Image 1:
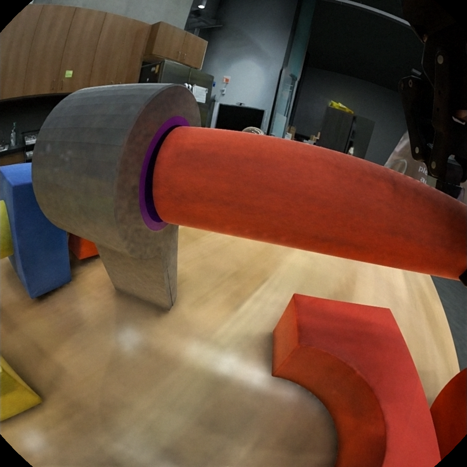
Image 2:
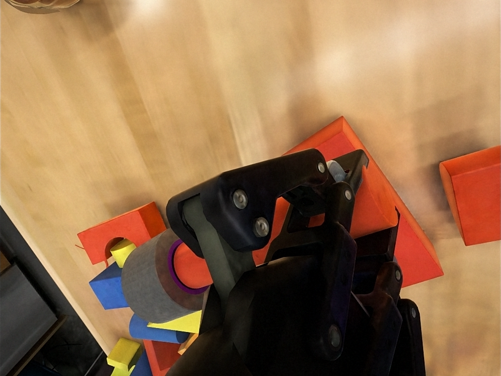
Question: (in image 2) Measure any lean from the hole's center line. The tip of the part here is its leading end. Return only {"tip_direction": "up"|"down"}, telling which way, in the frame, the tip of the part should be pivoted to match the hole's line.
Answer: {"tip_direction": "down"}
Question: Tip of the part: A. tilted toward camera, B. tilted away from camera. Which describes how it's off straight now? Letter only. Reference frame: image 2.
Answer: B
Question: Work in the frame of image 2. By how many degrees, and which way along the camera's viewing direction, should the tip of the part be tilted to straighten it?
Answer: 4° toward the camera
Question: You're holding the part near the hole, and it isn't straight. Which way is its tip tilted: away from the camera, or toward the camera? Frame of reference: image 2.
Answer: away
